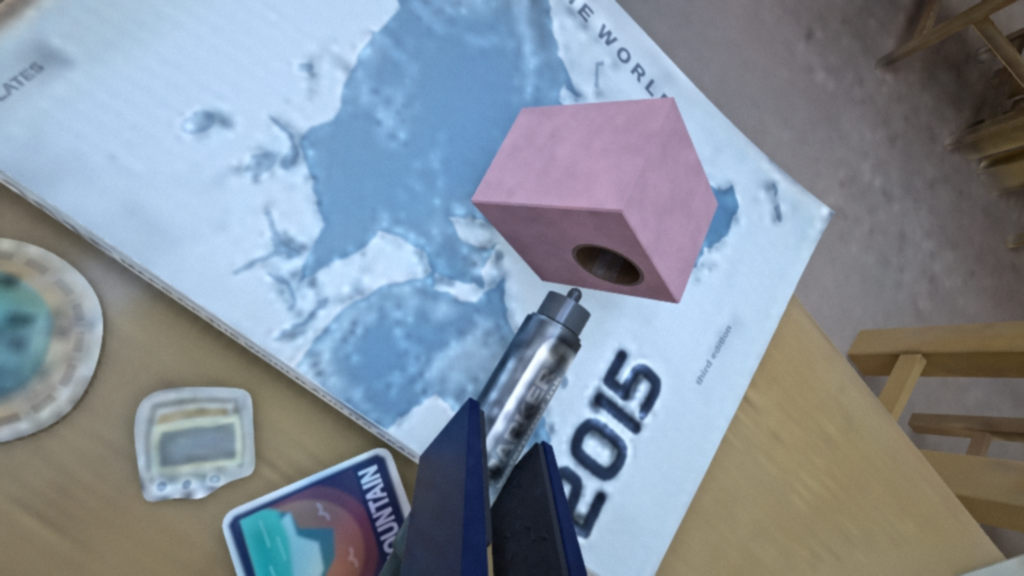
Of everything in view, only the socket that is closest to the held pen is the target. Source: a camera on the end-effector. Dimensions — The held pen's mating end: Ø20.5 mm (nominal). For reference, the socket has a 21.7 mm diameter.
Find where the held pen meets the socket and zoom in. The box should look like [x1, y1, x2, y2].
[380, 170, 670, 460]
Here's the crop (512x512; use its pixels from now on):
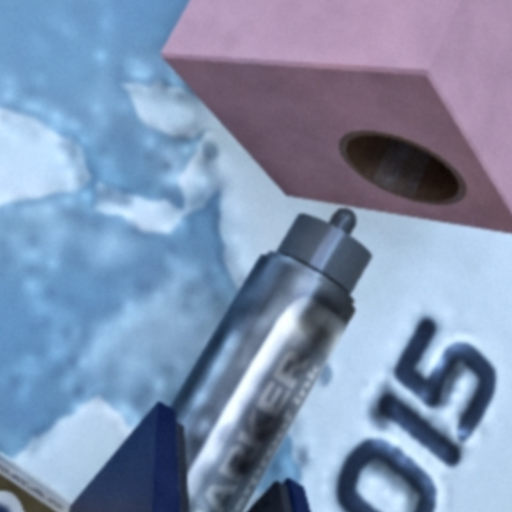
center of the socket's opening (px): [401, 169]
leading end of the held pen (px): [350, 209]
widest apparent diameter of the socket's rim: 120 px
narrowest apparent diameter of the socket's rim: 49 px
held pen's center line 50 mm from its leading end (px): [213, 445]
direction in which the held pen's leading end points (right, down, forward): [0.51, -0.84, 0.17]
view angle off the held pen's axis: 77 degrees
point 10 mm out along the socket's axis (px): [380, 216]
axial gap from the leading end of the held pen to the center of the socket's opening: 8.0 mm
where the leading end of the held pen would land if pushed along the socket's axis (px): [366, 173]
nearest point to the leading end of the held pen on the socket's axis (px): [384, 206]
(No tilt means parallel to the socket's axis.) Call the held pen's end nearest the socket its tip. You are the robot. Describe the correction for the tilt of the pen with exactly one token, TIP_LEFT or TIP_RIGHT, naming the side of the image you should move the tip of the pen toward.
TIP_LEFT
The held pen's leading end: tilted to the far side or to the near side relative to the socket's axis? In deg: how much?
near side, 8 degrees
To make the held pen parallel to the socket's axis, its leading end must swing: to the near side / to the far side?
far side
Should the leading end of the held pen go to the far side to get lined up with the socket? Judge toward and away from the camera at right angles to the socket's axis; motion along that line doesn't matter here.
no
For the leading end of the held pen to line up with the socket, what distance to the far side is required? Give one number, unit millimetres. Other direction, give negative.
-8.5
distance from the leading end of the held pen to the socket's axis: 10.1 mm
